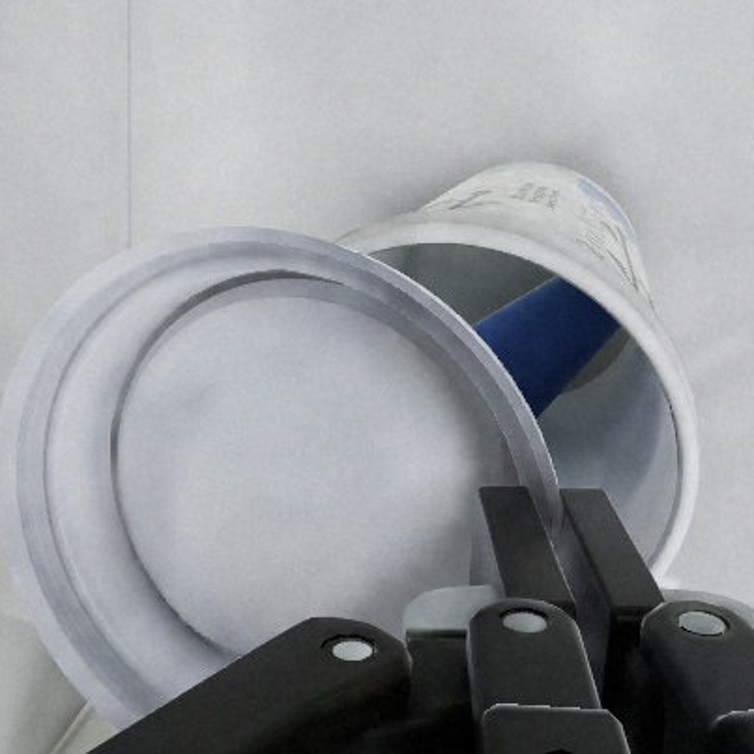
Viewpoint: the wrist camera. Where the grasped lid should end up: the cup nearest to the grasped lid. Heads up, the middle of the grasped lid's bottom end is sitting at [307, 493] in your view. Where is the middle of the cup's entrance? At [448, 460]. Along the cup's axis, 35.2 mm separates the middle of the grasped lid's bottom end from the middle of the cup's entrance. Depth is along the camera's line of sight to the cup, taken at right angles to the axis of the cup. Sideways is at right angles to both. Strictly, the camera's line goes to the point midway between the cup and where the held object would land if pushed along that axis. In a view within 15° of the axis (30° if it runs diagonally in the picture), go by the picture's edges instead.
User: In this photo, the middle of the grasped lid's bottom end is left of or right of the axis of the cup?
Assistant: Left

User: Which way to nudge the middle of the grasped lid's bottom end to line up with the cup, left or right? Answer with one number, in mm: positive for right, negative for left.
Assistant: +19

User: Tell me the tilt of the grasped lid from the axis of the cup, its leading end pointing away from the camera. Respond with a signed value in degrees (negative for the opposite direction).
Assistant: +4

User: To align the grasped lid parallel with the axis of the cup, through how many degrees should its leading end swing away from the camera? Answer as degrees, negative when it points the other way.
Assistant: -4

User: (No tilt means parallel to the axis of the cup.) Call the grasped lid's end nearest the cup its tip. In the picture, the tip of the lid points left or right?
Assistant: right

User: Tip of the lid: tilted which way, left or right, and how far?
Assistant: 7° to the right

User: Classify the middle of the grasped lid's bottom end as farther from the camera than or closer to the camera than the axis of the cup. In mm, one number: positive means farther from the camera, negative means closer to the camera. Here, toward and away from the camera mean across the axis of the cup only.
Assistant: -1

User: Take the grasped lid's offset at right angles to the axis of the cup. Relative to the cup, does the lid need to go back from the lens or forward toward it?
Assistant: Back from the lens, 1 mm.

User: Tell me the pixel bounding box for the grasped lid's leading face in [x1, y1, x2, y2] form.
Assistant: [108, 267, 532, 696]

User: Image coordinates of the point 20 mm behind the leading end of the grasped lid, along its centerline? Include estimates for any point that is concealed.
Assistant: [257, 538]

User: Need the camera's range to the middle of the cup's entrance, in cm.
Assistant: 22.7 cm

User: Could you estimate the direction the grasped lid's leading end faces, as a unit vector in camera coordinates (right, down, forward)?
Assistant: [0.34, -0.30, 0.89]

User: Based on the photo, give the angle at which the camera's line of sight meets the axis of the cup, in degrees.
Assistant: 27°

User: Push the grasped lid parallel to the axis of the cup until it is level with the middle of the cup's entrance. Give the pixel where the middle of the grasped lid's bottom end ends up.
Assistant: [359, 409]
